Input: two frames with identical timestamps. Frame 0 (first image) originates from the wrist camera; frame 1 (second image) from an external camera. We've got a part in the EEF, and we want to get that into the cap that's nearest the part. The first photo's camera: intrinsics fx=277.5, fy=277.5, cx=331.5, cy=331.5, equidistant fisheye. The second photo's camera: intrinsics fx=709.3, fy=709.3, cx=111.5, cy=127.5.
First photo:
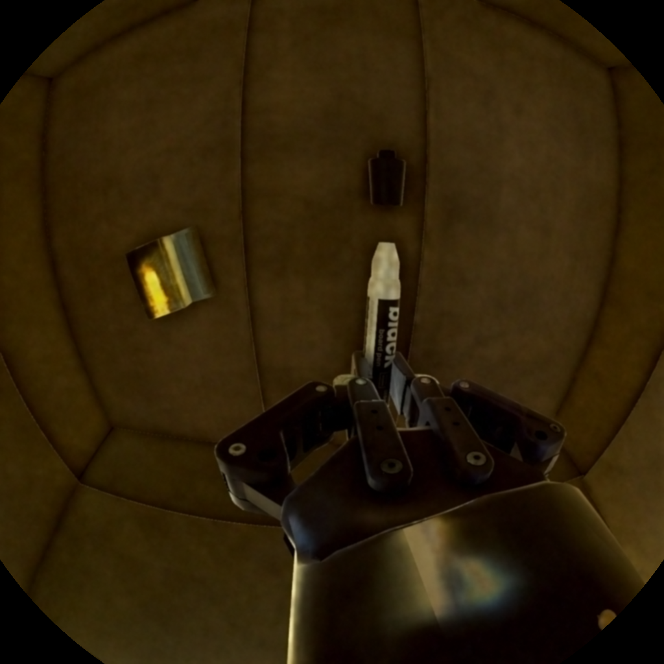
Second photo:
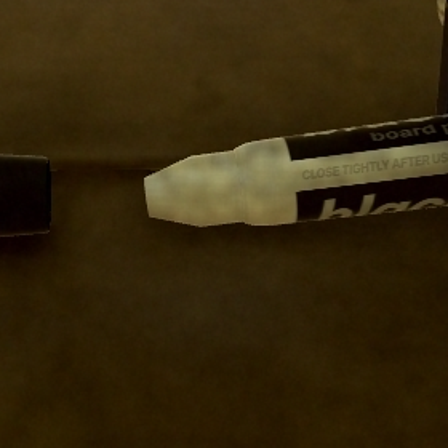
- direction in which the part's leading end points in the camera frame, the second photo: [-0.99, 0.13, 0.10]
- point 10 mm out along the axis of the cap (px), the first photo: (386, 223)
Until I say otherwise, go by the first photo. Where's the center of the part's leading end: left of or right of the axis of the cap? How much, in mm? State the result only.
0.7 mm right
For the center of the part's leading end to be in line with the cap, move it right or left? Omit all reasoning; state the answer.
left
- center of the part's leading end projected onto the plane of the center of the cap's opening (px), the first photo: (387, 204)
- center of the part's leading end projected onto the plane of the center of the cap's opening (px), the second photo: (48, 198)
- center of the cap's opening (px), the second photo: (47, 194)
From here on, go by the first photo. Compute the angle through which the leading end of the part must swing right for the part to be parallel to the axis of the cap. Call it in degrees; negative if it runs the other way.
0
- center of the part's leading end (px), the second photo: (147, 197)
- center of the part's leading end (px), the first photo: (386, 242)
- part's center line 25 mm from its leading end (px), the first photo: (384, 290)
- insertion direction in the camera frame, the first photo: [-0.01, -0.90, -0.44]
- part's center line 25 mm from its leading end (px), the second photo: (270, 181)
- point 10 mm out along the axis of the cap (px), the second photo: (97, 193)
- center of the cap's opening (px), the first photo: (386, 204)
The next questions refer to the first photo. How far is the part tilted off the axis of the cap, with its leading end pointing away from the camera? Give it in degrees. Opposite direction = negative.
10
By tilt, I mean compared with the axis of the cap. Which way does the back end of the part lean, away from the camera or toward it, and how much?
Toward the camera, 10 degrees.
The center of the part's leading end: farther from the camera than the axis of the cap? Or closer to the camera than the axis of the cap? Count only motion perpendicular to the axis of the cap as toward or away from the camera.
farther
